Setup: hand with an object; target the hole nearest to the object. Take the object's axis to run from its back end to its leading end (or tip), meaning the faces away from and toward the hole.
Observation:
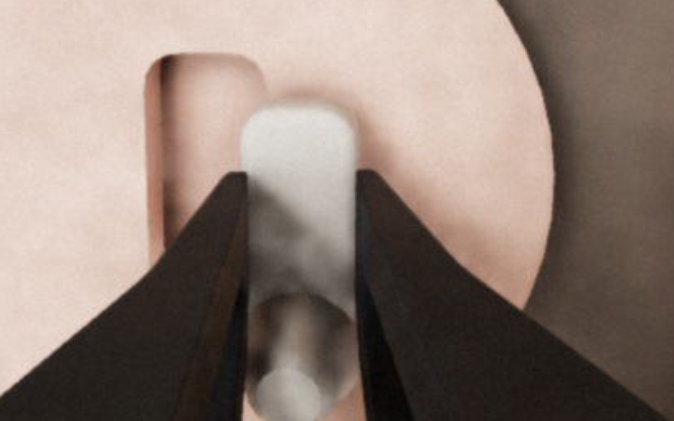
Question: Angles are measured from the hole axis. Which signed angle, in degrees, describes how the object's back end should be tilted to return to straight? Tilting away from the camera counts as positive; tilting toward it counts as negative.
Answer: +2°

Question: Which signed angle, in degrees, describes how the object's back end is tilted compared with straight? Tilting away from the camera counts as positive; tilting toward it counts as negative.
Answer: -2°

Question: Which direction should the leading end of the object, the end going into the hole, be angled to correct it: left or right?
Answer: left

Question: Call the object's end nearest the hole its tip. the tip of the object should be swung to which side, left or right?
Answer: left

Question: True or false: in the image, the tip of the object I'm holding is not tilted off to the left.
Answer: True

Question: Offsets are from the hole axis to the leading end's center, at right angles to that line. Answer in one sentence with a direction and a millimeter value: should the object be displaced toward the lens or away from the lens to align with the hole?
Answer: It should be displaced 0.6 mm toward the lens.

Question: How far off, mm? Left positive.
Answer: -16.0 mm
